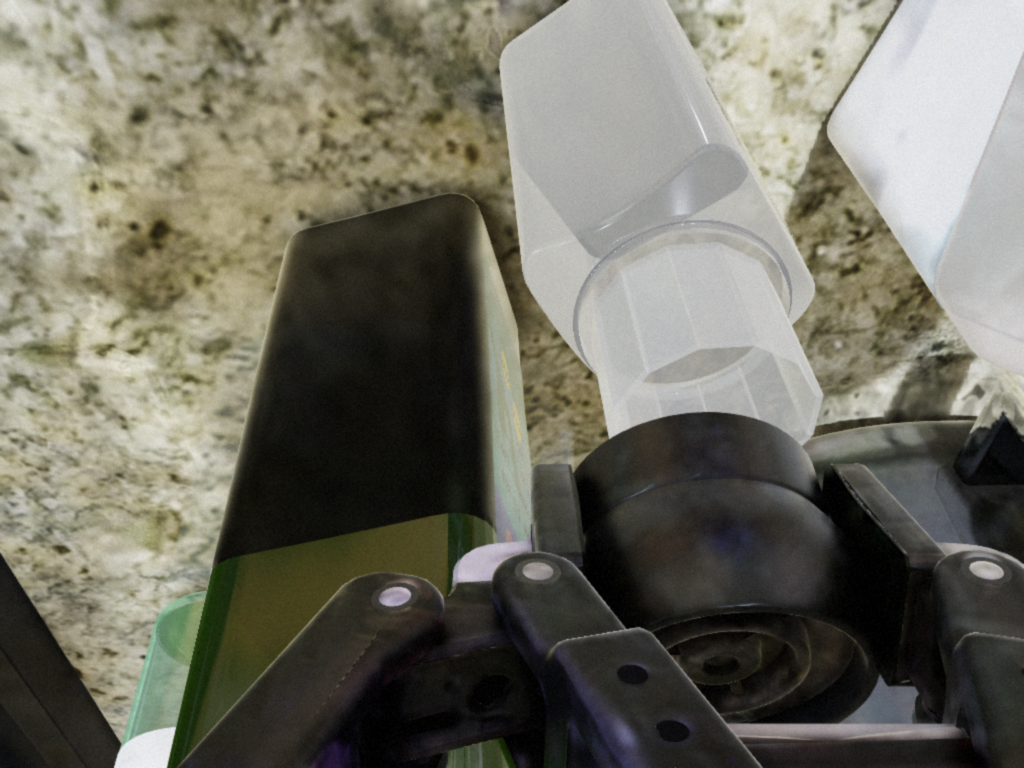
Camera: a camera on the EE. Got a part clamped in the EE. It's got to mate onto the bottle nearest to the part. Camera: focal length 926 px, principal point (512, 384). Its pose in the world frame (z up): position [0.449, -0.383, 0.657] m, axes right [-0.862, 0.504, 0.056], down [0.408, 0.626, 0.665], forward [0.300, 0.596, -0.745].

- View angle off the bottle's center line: 46.5°
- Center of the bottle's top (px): (715, 422)
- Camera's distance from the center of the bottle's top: 18.4 cm

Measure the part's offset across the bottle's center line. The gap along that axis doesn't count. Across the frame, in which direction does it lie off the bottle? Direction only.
left

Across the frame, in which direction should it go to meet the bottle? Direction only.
right

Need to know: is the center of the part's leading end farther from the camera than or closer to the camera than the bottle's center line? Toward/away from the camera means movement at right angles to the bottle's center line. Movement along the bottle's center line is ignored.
Farther
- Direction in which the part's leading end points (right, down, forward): [-0.02, -0.68, 0.73]

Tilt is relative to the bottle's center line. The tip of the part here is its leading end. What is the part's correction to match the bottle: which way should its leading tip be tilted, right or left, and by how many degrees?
Left, 2.5 degrees

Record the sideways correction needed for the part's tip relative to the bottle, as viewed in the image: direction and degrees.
Left, 2.5°

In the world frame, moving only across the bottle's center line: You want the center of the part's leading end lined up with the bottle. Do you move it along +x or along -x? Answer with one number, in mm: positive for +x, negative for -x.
-9.9

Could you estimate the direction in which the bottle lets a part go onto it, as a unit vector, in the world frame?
[0.00, 0.00, -1.00]

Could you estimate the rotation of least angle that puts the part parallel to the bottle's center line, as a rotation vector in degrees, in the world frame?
[0, -2, 0]
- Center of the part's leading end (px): (687, 499)

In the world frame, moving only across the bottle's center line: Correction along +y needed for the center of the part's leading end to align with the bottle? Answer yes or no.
No
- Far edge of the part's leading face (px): (709, 569)
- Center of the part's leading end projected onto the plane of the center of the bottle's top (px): (674, 450)
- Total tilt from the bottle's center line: 2.5°
